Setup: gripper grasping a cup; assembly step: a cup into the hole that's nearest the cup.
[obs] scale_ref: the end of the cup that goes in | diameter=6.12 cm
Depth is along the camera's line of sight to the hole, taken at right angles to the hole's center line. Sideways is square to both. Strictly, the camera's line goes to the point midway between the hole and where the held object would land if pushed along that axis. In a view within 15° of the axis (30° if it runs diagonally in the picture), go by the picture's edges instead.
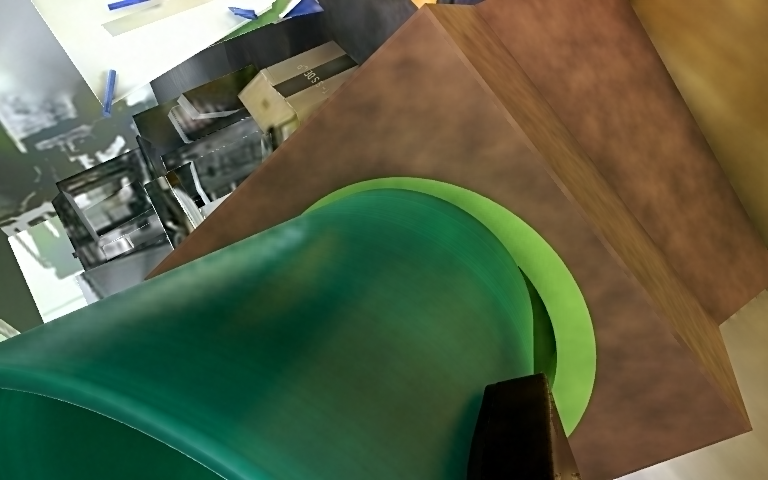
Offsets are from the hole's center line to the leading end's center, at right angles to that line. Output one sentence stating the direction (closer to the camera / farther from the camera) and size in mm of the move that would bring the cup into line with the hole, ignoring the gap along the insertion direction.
Move it 12 mm farther from the camera.
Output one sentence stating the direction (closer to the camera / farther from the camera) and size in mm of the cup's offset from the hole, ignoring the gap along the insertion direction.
The cup is 12 mm closer to the camera.
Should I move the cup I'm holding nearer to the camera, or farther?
I should move it farther.
